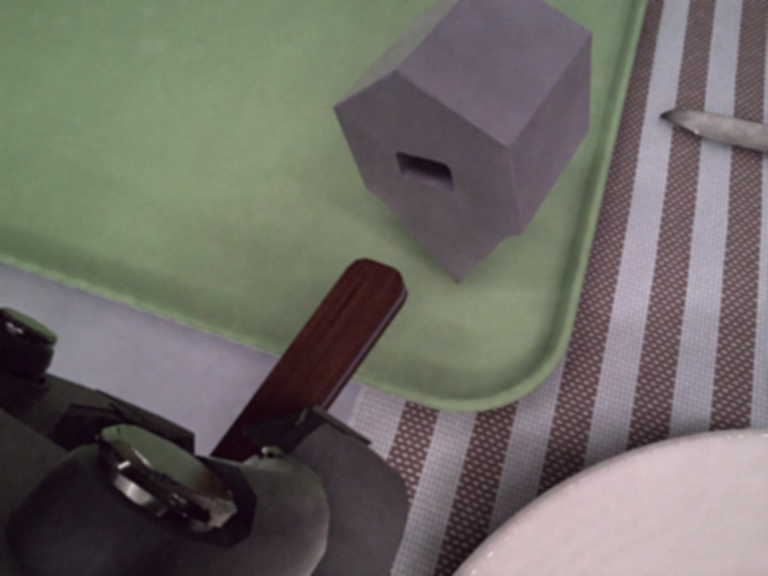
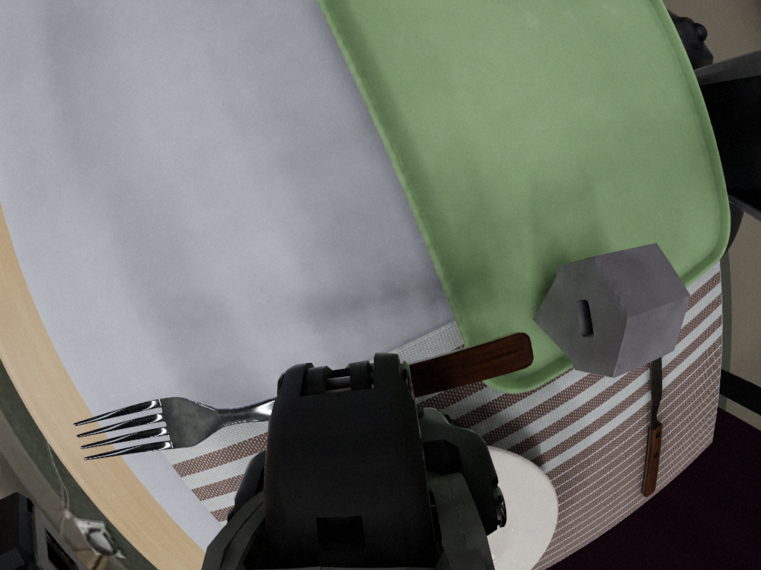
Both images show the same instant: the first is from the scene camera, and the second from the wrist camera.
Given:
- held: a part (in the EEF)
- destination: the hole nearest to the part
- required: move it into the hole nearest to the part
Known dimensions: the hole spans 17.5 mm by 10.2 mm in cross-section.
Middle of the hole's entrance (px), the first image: [424, 171]
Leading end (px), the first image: [386, 270]
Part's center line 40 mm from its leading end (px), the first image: [289, 406]
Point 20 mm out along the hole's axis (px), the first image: [383, 224]
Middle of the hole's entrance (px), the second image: [584, 318]
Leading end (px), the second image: [528, 347]
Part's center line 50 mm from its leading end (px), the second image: [420, 377]
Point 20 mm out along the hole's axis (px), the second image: [549, 328]
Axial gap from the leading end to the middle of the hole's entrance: 29.6 mm
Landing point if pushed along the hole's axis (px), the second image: [581, 331]
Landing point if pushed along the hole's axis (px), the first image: [447, 189]
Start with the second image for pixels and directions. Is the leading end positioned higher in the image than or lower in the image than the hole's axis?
Lower
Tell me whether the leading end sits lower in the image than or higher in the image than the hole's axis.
Lower
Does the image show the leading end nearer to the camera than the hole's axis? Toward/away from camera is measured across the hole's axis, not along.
No
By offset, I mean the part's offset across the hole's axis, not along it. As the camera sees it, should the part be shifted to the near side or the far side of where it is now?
the near side
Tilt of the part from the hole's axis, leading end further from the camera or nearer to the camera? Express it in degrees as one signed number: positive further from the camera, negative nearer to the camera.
0
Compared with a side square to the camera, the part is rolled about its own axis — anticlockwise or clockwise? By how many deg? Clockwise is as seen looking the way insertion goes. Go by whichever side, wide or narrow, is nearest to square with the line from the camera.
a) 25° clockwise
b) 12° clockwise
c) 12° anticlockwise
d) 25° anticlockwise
b
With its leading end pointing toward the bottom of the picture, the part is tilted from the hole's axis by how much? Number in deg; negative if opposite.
-1
